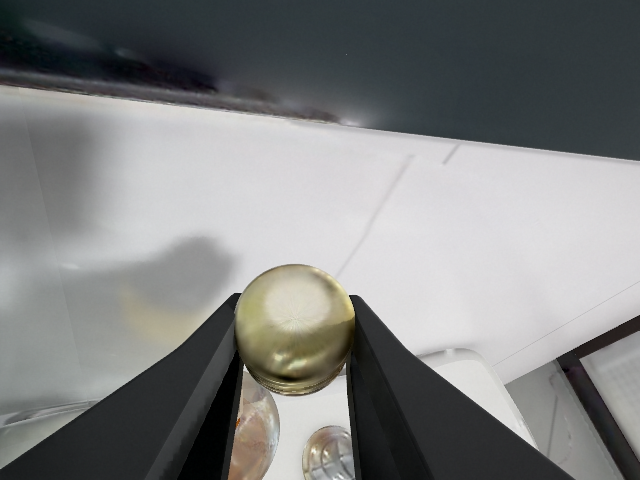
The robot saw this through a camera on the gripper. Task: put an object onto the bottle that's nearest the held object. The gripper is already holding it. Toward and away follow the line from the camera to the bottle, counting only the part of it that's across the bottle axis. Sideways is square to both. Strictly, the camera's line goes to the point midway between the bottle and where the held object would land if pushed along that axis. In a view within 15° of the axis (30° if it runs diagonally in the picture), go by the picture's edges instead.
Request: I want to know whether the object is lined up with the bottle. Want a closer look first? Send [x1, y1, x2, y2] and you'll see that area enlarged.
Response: [140, 210, 410, 480]
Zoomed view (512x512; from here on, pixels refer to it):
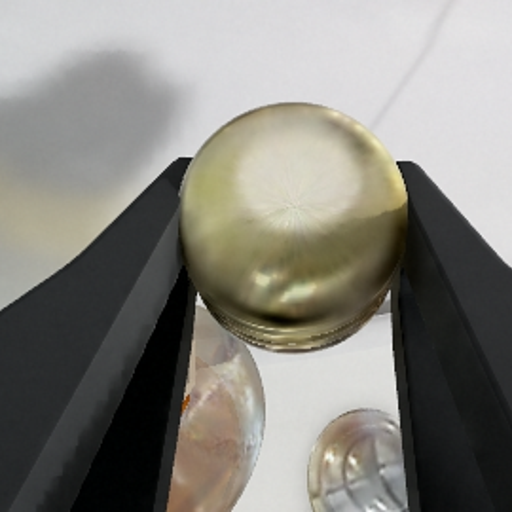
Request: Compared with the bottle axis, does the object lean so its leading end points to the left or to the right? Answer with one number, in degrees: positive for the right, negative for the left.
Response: +9
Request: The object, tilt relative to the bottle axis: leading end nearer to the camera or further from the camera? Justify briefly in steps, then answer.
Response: Leading end at (294, 245)
10 mm back along its center line: (296, 227)
If it were straight, that would be at (317, 214)
The difference has a component of 19.9 px nearer to the camera
At about 6.77 px/mm, that's 19.9 / 6.77 = 2.9 mm
Its top leans asin(2.9 / 10) = 17° that way, so its leading end points further from the camera
Answer: further
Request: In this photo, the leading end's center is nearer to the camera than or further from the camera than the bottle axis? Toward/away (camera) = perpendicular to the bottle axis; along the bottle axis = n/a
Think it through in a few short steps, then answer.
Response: Leading end at (294, 245), bottle at (145, 364)
Gap along the axis ≈ 83.0 mm
Pushed straight on, it lands at (182, 404)
Its miss has a component of 15.2 px nearer to the camera
Scale that way ≈ 4.86 px/mm
Offset = 15.2 / 4.86 = 3.1 mm
Answer: nearer
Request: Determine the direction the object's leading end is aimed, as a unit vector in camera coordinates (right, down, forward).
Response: [-0.07, 0.44, 0.89]
